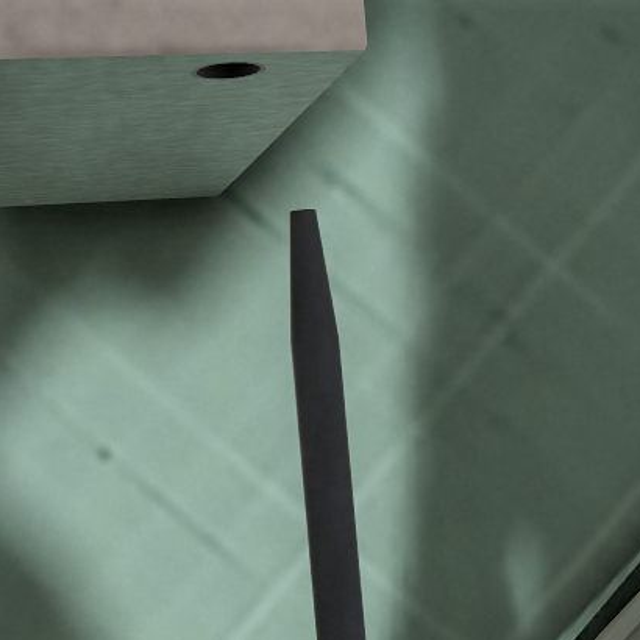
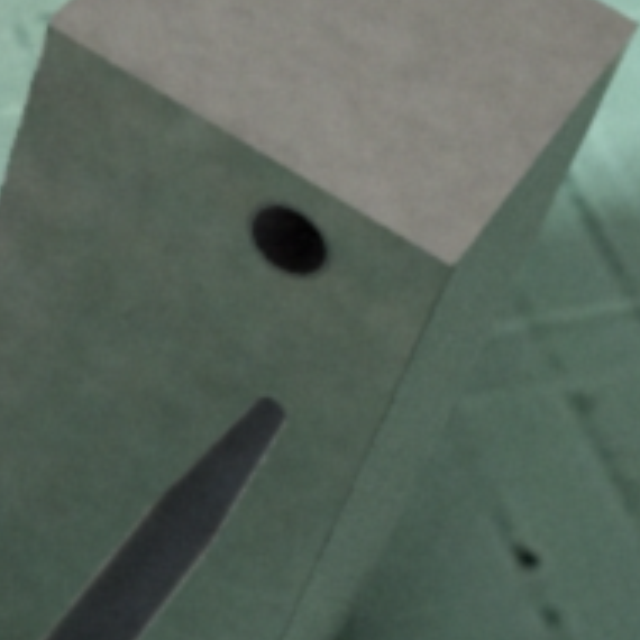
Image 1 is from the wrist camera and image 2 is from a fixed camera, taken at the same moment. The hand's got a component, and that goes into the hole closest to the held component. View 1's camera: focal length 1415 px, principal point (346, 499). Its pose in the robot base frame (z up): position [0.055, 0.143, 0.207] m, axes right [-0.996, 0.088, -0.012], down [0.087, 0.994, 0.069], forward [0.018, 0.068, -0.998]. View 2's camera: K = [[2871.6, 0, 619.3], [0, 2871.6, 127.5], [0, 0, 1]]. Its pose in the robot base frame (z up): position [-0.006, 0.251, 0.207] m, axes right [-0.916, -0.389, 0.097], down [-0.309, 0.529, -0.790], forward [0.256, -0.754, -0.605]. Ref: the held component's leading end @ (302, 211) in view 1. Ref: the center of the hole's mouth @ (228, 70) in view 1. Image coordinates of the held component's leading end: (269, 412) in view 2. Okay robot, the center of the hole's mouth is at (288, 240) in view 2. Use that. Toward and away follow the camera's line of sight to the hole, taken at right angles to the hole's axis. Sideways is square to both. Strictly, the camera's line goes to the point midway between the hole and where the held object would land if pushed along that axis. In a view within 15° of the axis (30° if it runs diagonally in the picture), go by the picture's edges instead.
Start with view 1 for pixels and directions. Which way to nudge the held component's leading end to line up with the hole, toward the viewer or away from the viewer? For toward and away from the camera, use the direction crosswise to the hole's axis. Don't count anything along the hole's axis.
Toward

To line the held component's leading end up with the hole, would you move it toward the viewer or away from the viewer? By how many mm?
Toward, 3 mm

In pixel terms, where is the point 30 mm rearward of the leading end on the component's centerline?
(331, 529)

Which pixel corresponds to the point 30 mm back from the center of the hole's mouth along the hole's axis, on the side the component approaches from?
(258, 401)

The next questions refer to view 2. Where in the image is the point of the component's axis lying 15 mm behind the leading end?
(156, 556)

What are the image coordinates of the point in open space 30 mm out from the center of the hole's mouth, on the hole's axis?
(59, 509)

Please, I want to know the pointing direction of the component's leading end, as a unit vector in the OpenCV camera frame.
[0.39, -0.53, 0.75]

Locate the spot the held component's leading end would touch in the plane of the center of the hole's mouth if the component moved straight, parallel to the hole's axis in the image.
(356, 303)

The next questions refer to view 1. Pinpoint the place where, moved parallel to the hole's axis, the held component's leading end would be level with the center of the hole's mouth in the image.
(290, 74)
